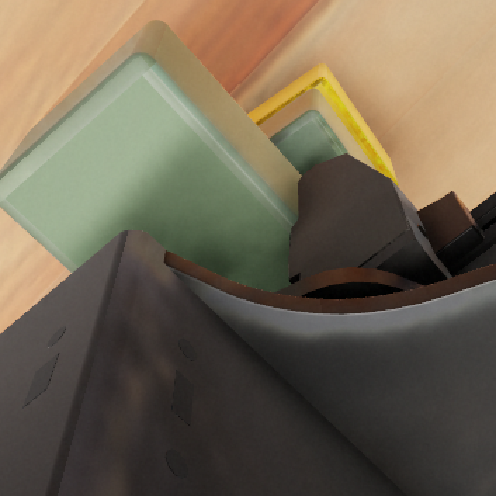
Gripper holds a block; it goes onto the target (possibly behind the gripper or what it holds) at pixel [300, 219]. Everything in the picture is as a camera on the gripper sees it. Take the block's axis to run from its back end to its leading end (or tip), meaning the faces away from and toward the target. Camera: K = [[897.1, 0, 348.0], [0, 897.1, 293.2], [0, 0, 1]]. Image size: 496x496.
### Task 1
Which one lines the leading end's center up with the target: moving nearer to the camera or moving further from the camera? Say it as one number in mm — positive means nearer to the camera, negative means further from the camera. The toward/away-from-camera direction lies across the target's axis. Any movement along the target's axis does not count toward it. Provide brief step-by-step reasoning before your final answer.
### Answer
Leading end at (271, 264), target at (300, 219)
Gap along the axis ≈ 8.1 mm
Pushed straight on, it lands at (273, 250)
Its miss has a component of 34.1 px further from the camera
Scale that way ≈ 5.16 px/mm
Offset = 34.1 / 5.16 = 6.6 mm
Answer: 6.6

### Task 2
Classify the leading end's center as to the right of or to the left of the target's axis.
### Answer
left

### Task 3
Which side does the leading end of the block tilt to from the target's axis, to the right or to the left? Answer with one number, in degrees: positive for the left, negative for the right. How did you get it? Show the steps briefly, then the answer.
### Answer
Leading end at (271, 264)
10 mm back along its center line: (272, 289)
If it were straight, that would be at (267, 284)
The difference has a component of 4.9 px to the right
At about 5.99 px/mm, that's 4.9 / 5.99 = 0.8 mm
Its back end leans asin(0.8 / 10) = 5° that way, so its leading end points to the left
Answer: 5

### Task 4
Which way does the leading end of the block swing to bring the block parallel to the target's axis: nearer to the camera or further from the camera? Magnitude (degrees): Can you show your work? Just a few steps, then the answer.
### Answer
If it were straight, the block would be seen about 20° from end-on
It's seen about 25° from end-on
Its back end leans 25 - 20 = 5° further from the camera, so its leading end points nearer to the camera
Answer: further, 5 degrees

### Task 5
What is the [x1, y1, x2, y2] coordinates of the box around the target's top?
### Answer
[185, 104, 413, 324]

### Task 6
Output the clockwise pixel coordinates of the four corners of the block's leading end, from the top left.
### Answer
(23, 135), (159, 13), (478, 373), (357, 458)

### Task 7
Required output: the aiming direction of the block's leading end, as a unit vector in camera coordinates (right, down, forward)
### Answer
[-0.09, -0.44, 0.89]
